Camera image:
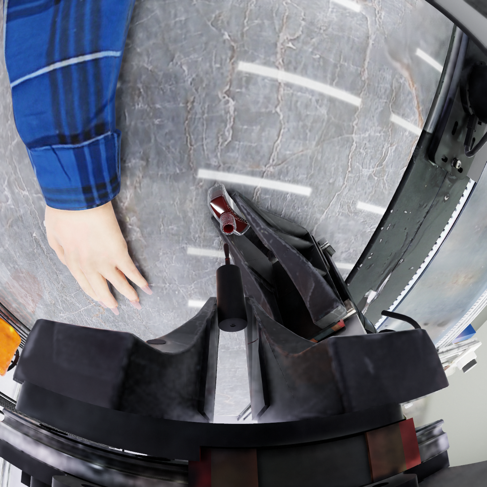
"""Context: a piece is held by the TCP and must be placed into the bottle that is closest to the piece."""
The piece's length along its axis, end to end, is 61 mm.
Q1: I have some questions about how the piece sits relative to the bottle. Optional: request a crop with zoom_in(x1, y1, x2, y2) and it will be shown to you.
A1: zoom_in(180, 190, 280, 290)
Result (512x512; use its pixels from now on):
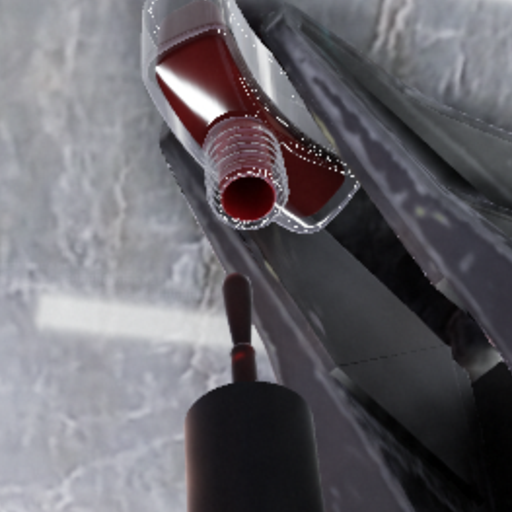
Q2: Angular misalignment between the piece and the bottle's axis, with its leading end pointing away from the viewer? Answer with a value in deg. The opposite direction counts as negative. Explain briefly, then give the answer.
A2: Leading end at (236,280)
30 mm back along its center line: (249,457)
If it were straight, that would be at (246,439)
The difference has a component of 19.3 px away from the viewer
At about 6.38 px/mm, that's 19.3 / 6.38 = 3.0 mm
Its back end leans asin(3.0 / 30) = 6° that way, so its leading end points toward the viewer
Final answer: -6
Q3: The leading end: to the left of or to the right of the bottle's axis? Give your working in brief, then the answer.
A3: Leading end at (236,280), bottle at (248,198)
Gap along the axis ≈ 19.5 mm
Pushed straight in, it lands at (231,200)
Its miss has a component of 17.2 px to the left
Scale that way ≈ 6.99 px/mm
Offset = 17.2 / 6.99 = 2.5 mm
Final answer: Left
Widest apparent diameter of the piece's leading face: 30 px
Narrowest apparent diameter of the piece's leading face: 22 px
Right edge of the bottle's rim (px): (274,197)
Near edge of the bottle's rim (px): (246,176)
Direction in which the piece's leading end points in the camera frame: [-0.10, -0.66, 0.74]
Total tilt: 6°
